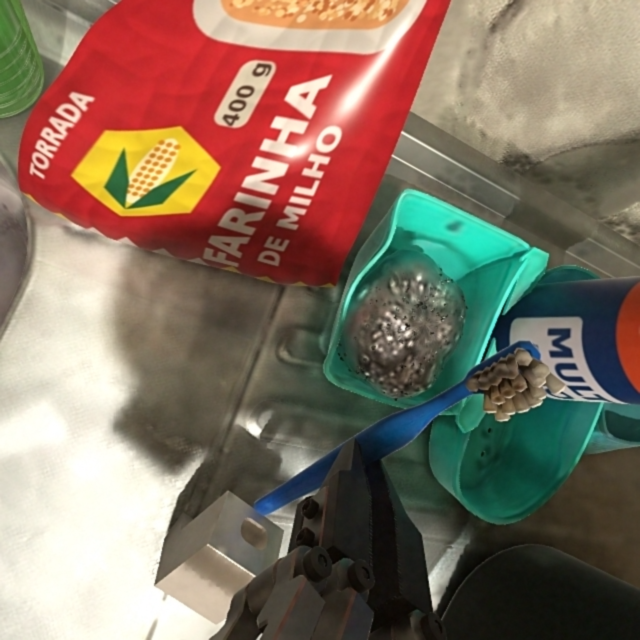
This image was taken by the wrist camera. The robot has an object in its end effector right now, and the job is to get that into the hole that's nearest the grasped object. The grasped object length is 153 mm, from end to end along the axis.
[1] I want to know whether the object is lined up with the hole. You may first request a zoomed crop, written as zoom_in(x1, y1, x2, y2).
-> zoom_in(210, 470, 320, 580)
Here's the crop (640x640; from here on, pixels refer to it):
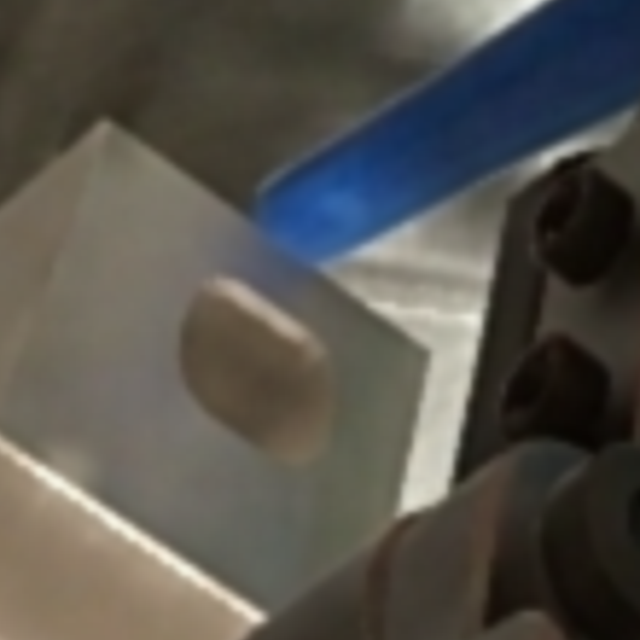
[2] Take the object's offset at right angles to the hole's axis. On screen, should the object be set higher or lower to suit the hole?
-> lower
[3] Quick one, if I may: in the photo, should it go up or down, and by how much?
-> Down, 7.6 mm
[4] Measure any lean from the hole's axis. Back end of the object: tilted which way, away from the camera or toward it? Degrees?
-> Toward the camera, 11°
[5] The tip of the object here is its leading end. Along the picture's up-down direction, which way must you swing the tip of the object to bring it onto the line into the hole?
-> Downward
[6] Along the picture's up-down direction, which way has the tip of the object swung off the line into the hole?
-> Upward
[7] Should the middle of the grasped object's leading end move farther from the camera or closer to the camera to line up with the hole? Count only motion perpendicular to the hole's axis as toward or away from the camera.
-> Closer
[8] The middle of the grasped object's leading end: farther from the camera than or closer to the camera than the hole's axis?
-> Farther
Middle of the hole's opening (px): (259, 370)
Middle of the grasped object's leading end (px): (288, 227)
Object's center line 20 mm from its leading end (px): (419, 151)
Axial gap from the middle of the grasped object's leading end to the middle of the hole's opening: 0.6 mm
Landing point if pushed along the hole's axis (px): (283, 231)
